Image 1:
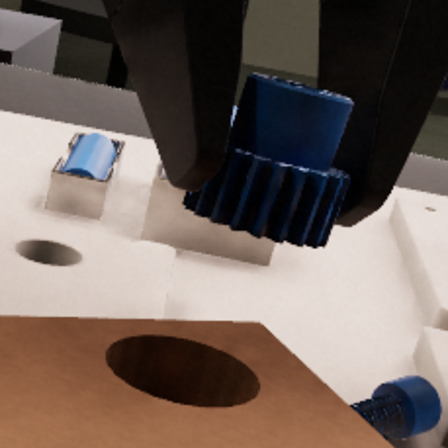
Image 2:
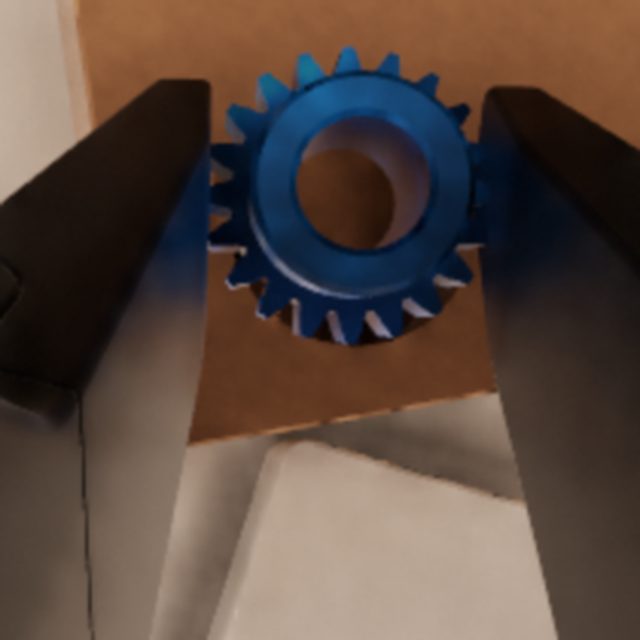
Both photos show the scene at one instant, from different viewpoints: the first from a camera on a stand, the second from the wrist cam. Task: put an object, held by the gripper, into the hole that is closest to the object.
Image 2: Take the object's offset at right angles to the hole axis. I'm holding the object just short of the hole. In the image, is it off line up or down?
down

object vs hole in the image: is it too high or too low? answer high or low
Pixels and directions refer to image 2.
low

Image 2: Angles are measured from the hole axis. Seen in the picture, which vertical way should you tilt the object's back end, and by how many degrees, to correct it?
Up, 6°

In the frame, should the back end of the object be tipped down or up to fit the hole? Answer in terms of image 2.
up

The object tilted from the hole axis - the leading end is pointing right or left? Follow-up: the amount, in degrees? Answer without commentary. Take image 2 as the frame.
Right, 6°

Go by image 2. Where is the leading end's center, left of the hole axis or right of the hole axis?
Left

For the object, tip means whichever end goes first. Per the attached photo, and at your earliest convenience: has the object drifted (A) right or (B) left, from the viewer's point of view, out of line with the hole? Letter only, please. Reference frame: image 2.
B

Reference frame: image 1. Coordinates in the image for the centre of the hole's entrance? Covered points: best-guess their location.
(182, 369)

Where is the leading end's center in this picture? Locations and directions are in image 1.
(253, 223)

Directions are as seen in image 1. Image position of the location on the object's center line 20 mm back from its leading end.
(300, 89)

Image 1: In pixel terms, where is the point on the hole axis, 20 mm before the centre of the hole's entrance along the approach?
(213, 250)

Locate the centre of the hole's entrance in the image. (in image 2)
(354, 220)

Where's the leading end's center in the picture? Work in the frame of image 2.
(339, 204)

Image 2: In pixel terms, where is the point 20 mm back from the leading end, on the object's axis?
(363, 182)

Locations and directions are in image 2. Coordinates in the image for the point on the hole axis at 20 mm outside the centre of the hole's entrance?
(401, 182)

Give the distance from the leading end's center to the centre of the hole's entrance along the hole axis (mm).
23.9 mm

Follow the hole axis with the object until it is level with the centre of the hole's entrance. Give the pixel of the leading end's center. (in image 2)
(292, 246)

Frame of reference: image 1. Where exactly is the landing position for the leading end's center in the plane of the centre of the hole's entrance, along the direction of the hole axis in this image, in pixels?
(214, 365)
